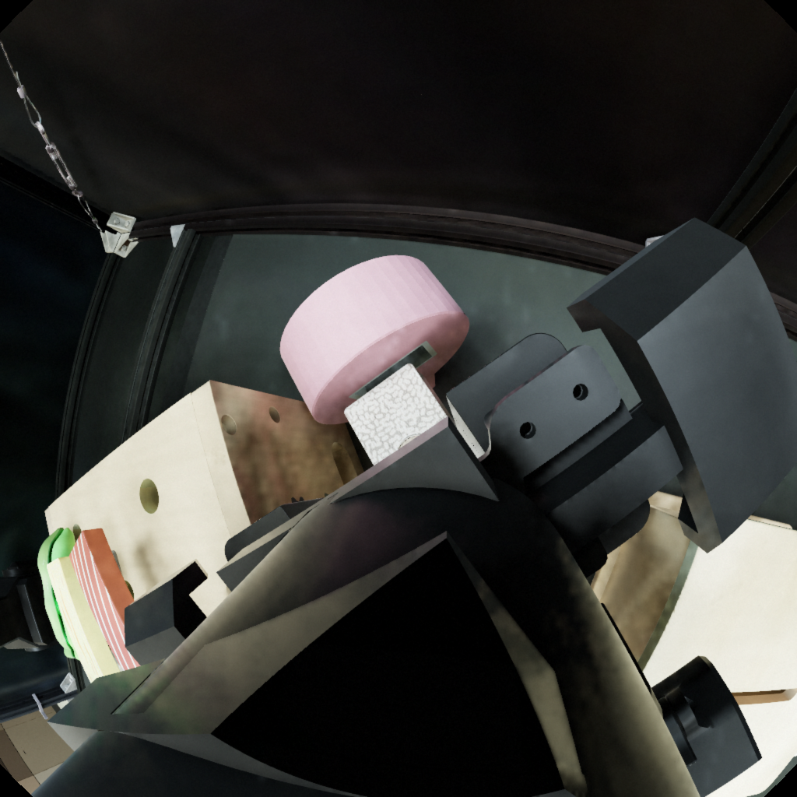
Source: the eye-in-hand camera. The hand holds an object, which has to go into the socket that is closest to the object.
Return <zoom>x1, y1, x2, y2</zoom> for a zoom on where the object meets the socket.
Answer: <zoom>260, 310, 440, 490</zoom>
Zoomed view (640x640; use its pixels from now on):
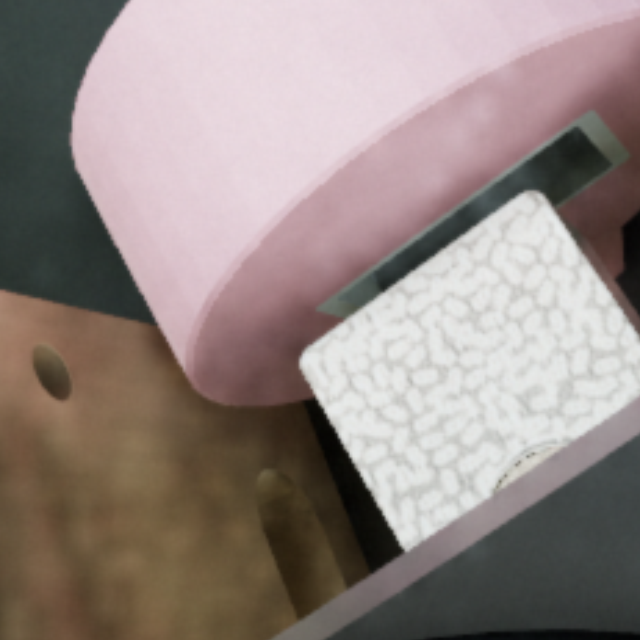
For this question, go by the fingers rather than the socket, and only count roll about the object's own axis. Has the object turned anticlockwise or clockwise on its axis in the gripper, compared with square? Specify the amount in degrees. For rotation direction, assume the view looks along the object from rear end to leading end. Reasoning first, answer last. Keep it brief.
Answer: Across its leading end, its midline runs from x=329, y=369 to x=558, y=207
Square in the fingers, that would run from x=330, y=370 to x=557, y=206
So it's rolled about 1° clockwise
Final answer: 1 degree clockwise
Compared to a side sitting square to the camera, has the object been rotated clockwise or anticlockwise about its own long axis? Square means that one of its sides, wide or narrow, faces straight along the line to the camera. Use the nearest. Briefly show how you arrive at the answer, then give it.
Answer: Across its leading end, its midline runs from x=329, y=369 to x=558, y=207
Square to the camera, that would run from x=320, y=363 to x=563, y=215
So it's rolled about 10° anticlockwise
Final answer: anticlockwise
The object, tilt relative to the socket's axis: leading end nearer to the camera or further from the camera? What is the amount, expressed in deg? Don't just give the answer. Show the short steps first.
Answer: If it were straight, the object would be seen about 73° from end-on
It's seen about 67° from end-on
Its rear end leans 73 - 67 = 6° nearer to the camera, so its leading end points further from the camera
Final answer: 6 degrees further
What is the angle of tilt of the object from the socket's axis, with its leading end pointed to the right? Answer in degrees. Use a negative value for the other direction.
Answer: +1
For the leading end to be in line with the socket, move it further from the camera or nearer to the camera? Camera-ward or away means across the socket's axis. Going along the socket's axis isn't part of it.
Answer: further
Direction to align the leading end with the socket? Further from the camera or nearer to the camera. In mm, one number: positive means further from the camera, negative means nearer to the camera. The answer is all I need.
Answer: +4.1
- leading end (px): x=442, y=289
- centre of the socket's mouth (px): x=480, y=228
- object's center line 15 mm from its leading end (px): x=501, y=385
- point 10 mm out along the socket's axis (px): x=521, y=290
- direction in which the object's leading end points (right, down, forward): [-0.50, -0.79, 0.35]
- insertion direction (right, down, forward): [-0.52, -0.81, 0.26]
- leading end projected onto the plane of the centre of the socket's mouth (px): x=420, y=255
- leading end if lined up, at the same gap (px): x=502, y=261
